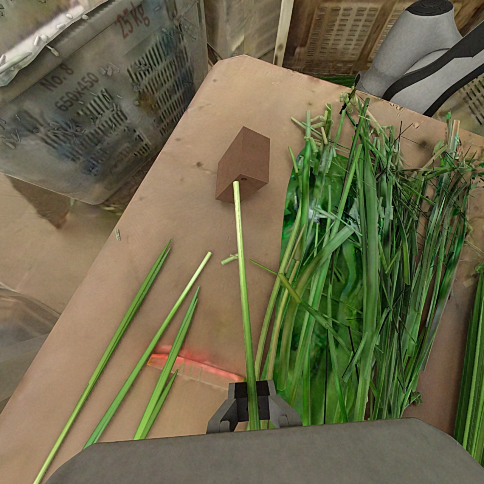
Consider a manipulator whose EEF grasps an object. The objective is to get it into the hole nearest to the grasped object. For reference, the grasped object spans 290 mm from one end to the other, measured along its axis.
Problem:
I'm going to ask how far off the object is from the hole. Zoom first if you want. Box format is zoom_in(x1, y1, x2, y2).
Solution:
zoom_in(200, 150, 300, 250)
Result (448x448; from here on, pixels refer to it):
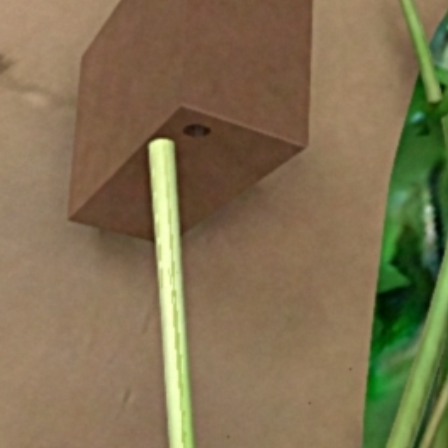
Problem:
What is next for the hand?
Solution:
Tilt the object's back end 8° to the left and 6° toward the viewer, pivoting on its leading end. Shift the object 6.9 mm to the right and 5.1 mm away from the viewer. Then push it straight in.
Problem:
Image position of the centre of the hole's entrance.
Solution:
[196, 130]
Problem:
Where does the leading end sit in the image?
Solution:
[160, 138]
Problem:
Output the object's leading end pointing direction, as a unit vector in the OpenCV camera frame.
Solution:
[-0.07, -1.00, 0.07]
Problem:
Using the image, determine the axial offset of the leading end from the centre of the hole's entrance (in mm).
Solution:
5.1 mm
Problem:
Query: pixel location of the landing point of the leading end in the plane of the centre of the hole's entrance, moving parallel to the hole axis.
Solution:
[162, 114]
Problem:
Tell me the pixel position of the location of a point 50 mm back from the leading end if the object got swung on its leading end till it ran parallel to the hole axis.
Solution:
[144, 389]
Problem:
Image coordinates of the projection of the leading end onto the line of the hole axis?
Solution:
[195, 154]
